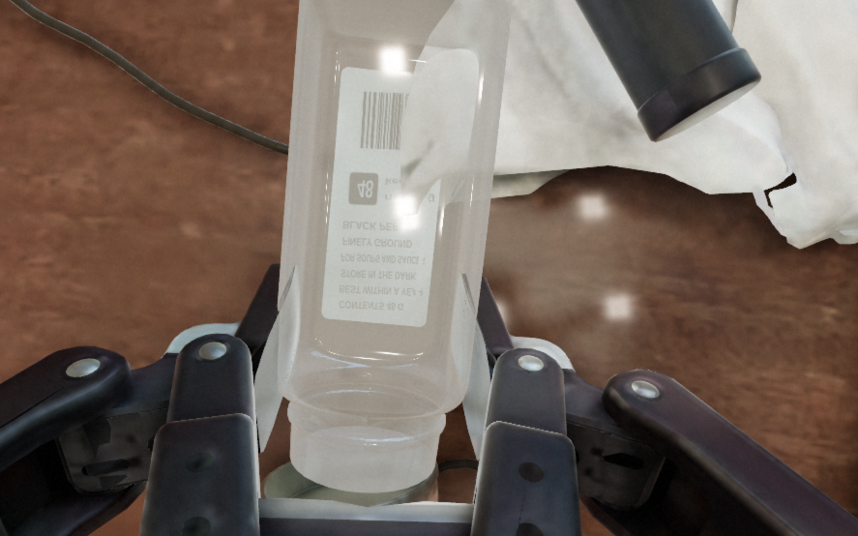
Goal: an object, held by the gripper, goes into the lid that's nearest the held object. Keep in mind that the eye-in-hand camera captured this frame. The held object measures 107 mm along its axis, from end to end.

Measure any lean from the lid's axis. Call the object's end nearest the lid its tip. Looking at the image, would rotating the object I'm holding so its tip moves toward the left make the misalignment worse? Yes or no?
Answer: Yes
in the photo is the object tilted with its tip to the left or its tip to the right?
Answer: left
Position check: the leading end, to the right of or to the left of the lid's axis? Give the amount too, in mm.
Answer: 3.8 mm right
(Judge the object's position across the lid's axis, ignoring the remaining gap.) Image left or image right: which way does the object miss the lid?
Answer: Image right
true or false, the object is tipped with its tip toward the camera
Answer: false
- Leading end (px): (363, 456)
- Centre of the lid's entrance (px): (350, 473)
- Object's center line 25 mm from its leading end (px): (372, 359)
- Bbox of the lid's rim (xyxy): [264, 446, 432, 509]
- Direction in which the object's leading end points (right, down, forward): [-0.10, 0.99, 0.11]
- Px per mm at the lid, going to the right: 4.0
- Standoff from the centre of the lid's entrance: 4.8 mm
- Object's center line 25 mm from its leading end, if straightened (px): (355, 357)
